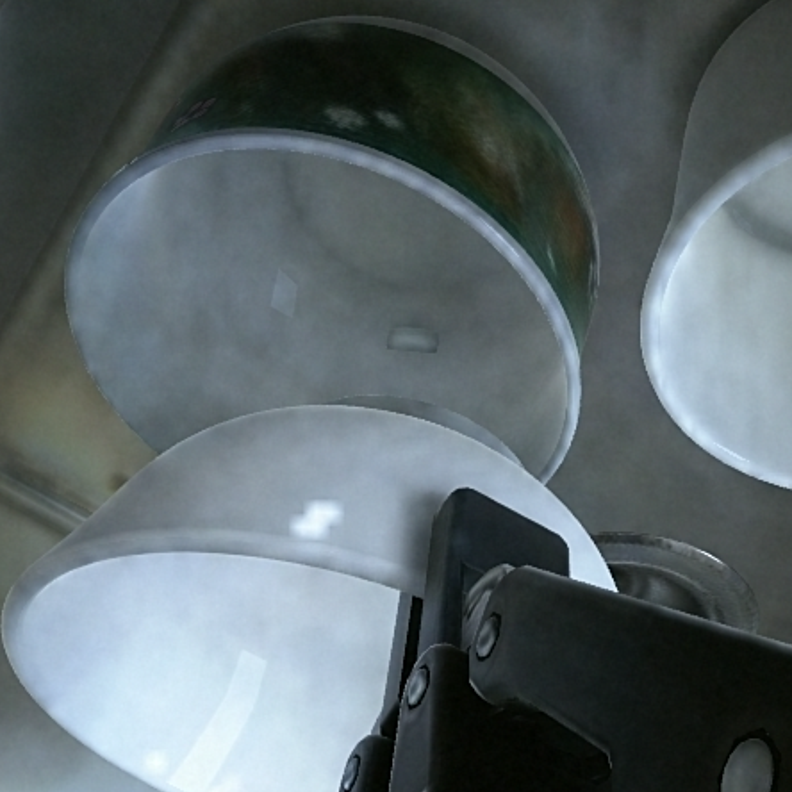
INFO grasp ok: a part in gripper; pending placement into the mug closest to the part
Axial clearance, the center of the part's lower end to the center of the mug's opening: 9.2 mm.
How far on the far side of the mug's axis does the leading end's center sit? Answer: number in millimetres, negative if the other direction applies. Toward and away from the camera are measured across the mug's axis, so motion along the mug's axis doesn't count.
15
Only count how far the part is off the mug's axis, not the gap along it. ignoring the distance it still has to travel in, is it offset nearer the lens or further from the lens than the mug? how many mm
further from the lens, 15 mm
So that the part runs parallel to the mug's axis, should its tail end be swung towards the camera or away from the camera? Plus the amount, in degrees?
2° towards
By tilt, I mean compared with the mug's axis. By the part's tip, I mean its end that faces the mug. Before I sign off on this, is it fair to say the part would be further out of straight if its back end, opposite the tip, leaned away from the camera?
Yes
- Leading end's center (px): [407, 488]
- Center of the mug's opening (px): [321, 379]
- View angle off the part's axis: 52°
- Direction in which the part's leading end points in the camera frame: [0.17, -0.73, 0.66]
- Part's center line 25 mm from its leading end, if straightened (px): [382, 572]
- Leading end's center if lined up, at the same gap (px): [309, 406]
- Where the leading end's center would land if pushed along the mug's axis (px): [416, 460]
